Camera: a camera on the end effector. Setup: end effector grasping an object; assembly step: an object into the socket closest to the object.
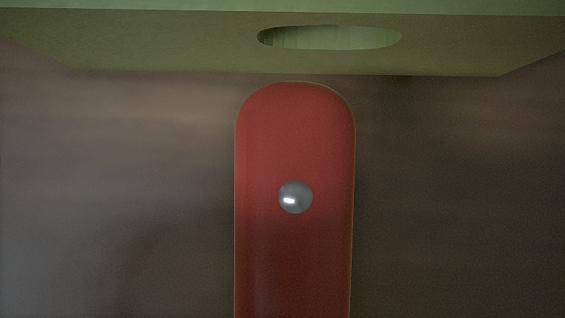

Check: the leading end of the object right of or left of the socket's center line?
left
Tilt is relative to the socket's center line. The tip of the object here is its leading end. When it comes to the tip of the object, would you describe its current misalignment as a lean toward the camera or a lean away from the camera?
Away
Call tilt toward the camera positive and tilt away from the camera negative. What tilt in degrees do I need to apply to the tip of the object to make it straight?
+4°
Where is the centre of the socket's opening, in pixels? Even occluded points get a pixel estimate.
(328, 38)
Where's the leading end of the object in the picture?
(296, 83)
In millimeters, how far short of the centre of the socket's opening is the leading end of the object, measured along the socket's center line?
6 mm
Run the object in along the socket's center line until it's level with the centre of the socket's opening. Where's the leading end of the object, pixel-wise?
(296, 38)
